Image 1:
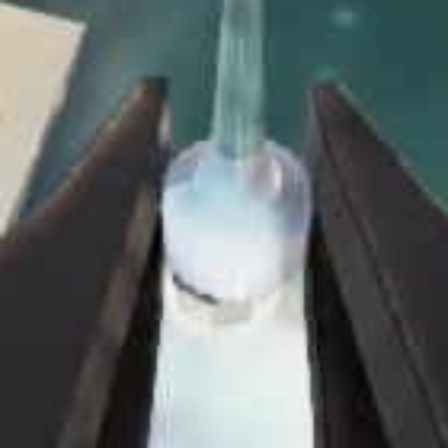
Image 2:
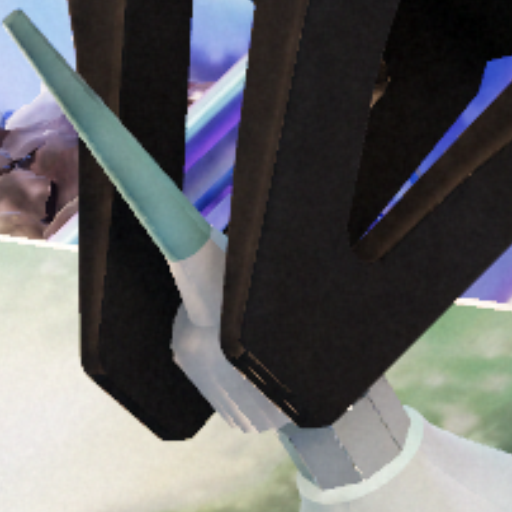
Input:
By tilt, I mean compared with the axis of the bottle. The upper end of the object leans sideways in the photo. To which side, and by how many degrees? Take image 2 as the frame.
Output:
Left, 5°
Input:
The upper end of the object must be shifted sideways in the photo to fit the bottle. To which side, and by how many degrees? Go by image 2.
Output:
Right, 5°
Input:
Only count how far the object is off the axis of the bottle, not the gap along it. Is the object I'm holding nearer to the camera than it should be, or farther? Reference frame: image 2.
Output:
It's farther than it should be.
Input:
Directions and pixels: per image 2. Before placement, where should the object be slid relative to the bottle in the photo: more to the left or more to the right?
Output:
It should be slid more to the right.
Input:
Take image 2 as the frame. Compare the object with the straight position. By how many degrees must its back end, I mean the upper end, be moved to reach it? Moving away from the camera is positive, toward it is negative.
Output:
+4°
